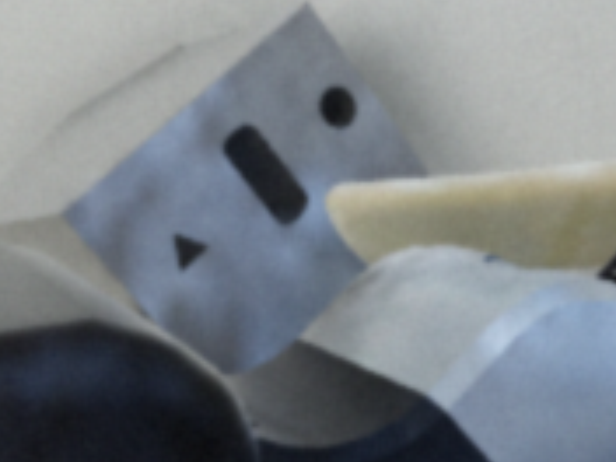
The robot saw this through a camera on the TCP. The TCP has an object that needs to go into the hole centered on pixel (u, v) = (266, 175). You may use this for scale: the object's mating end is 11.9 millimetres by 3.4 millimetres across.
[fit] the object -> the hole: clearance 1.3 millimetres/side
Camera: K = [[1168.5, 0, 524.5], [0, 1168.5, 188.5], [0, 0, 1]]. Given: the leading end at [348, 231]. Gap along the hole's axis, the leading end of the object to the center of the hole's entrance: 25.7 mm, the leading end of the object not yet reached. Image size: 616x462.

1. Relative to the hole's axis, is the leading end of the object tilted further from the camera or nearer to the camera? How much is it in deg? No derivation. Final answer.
further, 1 deg
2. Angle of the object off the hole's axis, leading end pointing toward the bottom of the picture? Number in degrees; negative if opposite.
-1
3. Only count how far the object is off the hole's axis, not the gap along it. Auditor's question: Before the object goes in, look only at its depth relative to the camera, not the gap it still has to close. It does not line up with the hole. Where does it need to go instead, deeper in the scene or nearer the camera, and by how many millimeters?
Deeper in the scene, 5 mm
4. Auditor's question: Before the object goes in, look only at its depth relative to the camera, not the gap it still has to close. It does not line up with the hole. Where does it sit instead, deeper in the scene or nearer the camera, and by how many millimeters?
Nearer the camera, 5 mm
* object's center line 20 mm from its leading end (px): [458, 227]
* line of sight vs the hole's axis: 30 deg
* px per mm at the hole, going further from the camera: 6.7
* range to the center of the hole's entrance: 15.8 cm
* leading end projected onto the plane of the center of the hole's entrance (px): [238, 241]
